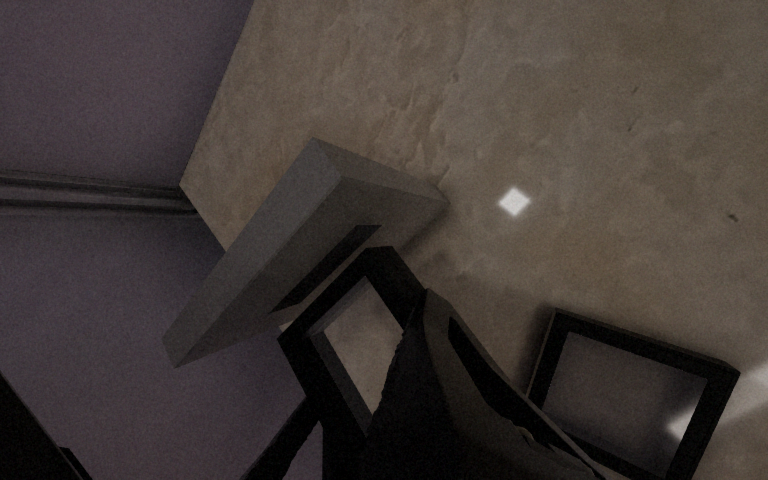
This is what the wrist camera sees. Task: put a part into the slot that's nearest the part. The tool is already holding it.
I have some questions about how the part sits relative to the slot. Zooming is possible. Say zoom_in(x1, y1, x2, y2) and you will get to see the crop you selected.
zoom_in(210, 170, 450, 410)
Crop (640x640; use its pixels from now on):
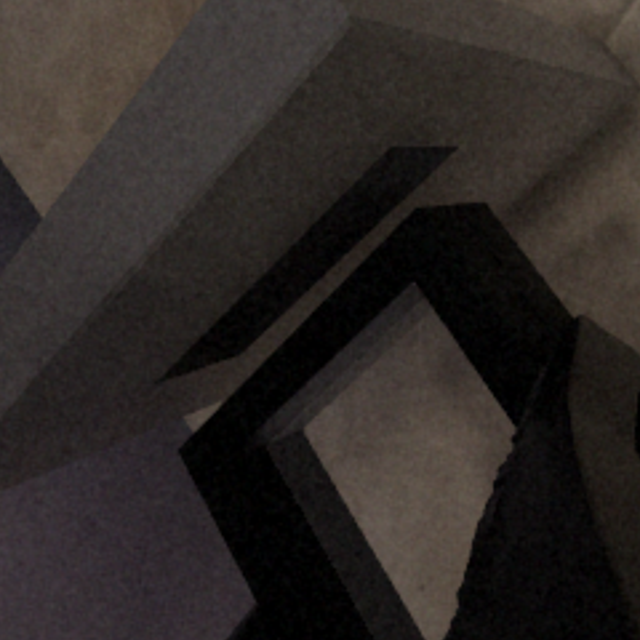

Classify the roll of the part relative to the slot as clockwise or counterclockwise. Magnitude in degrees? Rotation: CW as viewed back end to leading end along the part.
0°

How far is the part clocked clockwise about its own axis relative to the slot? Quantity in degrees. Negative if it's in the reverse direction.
0

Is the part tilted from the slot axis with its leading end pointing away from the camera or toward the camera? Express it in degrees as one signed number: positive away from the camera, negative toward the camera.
+3

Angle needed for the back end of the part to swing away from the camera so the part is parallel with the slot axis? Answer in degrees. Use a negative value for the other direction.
+3

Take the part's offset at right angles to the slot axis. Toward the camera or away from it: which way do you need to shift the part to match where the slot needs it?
Away

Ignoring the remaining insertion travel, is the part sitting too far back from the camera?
No.

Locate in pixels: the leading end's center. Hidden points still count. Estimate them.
(325,328)

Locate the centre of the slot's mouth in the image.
(302,269)

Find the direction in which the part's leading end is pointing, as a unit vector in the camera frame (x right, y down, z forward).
[-0.57, -0.76, 0.31]

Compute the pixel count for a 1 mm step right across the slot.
5.6

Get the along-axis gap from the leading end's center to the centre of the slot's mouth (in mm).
12.3

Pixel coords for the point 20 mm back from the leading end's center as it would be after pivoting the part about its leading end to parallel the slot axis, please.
(386,426)

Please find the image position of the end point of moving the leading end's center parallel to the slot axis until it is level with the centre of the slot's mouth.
(289,271)
